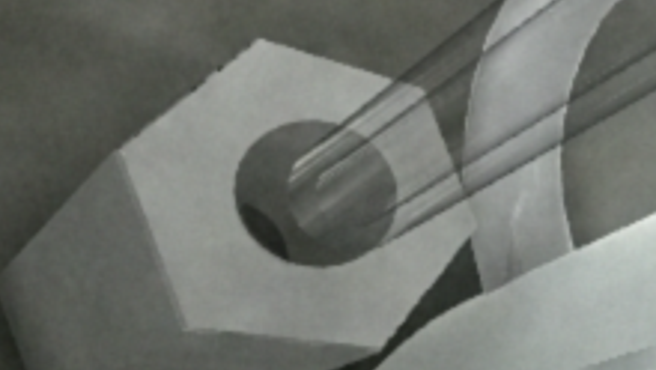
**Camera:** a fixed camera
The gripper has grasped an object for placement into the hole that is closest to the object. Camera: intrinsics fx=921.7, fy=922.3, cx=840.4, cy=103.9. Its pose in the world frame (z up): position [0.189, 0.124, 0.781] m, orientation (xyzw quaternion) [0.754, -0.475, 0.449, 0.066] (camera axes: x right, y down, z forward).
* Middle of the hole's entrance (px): (320, 192)
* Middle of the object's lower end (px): (353, 193)
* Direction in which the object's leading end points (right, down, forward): [-0.73, 0.34, 0.59]
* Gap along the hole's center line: 2.0 mm
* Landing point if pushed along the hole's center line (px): (343, 200)
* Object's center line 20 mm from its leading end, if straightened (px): (472, 118)
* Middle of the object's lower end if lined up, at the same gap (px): (330, 185)
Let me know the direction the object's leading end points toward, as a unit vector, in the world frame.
[-0.01, -0.01, -1.00]
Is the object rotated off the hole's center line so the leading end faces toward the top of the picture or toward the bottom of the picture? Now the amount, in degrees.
1° down
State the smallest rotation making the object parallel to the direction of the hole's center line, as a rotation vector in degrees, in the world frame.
[1, 0, 0]
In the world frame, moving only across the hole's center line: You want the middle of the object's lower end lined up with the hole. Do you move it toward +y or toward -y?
+y
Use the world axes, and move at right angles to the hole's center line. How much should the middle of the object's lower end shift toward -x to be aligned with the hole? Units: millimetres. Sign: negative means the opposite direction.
0.3
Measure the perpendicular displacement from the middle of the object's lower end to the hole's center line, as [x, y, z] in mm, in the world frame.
[-0.3, 1.9, 0.0]
